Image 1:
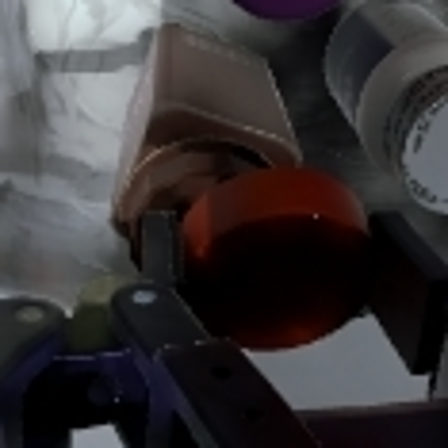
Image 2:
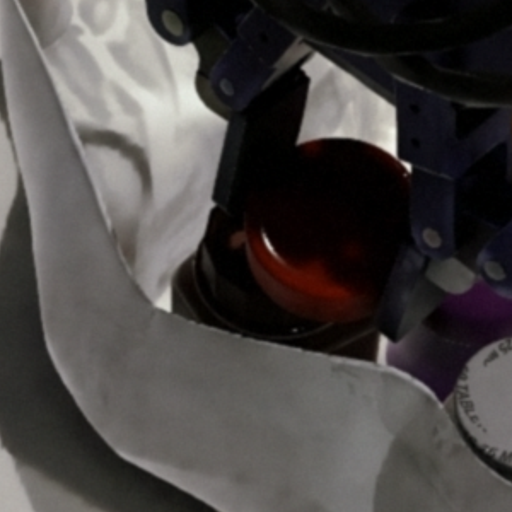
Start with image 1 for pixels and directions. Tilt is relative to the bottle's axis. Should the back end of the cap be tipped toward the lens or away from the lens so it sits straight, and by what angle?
Toward the lens, 10°

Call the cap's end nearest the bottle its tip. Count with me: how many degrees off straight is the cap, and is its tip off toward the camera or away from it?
10 degrees, toward the camera.

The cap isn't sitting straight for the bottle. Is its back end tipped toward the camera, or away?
Away

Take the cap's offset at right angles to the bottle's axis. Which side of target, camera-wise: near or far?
Near.

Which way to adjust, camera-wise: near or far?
Far.

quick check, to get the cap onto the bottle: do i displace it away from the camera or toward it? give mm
away from the camera, 1.4 mm

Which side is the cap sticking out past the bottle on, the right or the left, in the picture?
right

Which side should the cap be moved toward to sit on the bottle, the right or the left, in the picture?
left
